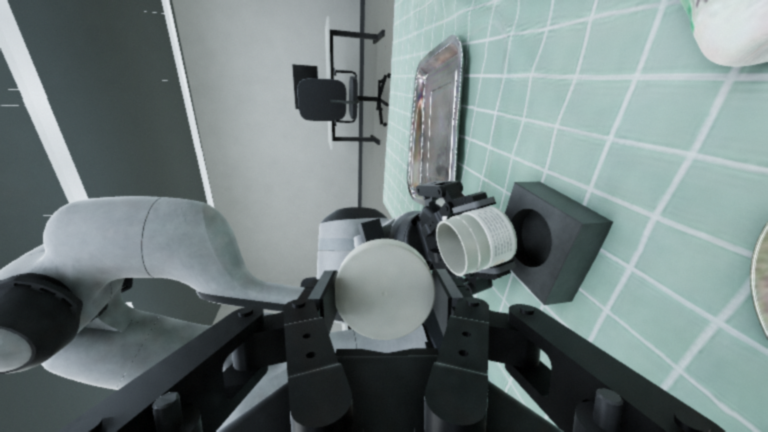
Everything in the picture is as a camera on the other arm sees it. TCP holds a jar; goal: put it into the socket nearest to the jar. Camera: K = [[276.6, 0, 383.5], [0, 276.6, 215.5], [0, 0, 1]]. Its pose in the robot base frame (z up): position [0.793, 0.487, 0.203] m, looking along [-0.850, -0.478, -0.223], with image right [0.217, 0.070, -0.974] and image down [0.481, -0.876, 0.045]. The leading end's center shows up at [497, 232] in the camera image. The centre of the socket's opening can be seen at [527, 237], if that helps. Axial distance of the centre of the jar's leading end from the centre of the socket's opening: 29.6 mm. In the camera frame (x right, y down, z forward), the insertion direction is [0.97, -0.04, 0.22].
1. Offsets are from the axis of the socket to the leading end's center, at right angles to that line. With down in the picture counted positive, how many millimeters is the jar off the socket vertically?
-6.2 mm

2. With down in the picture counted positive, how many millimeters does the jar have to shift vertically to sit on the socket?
6.2 mm

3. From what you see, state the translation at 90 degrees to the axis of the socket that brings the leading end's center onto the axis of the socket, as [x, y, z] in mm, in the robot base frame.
[2.9, -5.6, 0.0]

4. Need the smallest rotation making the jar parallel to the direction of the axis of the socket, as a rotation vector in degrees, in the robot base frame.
[-10, -8, 0]

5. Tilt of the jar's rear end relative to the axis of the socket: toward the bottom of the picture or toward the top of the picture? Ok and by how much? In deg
13° down

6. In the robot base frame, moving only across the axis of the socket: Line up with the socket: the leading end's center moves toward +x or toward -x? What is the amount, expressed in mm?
2.9 mm +x

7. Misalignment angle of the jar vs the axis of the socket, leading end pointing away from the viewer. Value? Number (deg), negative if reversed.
0

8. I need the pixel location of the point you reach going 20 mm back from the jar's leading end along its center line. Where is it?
[477, 239]

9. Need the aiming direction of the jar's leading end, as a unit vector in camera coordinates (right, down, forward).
[0.93, -0.26, 0.24]

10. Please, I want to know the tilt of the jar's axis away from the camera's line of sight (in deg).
56

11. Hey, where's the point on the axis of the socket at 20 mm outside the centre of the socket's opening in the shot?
[507, 239]

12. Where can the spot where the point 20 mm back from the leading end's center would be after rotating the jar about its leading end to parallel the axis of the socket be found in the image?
[476, 233]

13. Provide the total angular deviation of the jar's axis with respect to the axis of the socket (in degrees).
13
